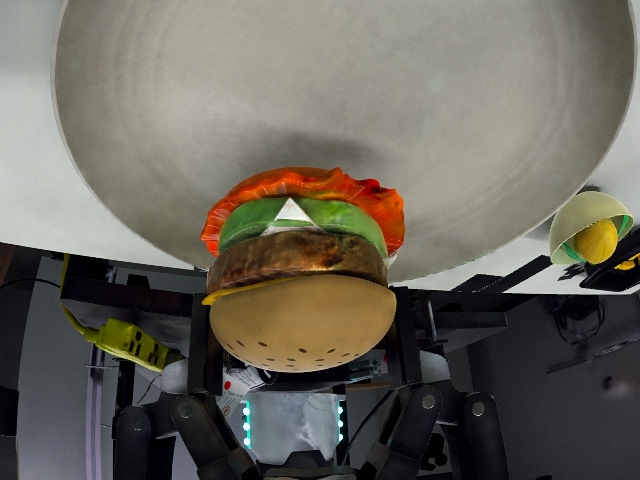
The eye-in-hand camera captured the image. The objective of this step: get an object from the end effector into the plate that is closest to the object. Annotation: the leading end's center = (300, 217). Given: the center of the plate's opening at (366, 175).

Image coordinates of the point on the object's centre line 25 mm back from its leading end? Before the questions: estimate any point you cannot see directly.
(302, 270)
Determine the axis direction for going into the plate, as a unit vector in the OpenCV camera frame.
[-0.05, -0.87, 0.49]
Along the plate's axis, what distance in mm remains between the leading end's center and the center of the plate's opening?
7.2 mm
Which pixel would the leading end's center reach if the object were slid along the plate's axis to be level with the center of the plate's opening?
(300, 204)
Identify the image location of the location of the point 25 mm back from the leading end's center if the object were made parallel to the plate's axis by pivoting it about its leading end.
(302, 270)
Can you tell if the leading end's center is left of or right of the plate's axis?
Left
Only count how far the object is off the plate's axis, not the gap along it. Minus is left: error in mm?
-29.0 mm
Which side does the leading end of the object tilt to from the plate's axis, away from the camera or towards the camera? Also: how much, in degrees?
1° away
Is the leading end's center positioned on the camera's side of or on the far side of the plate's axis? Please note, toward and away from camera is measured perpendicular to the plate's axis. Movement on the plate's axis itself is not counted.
Far side
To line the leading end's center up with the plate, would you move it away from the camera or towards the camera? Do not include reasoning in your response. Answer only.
Towards
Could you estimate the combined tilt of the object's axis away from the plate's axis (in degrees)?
1
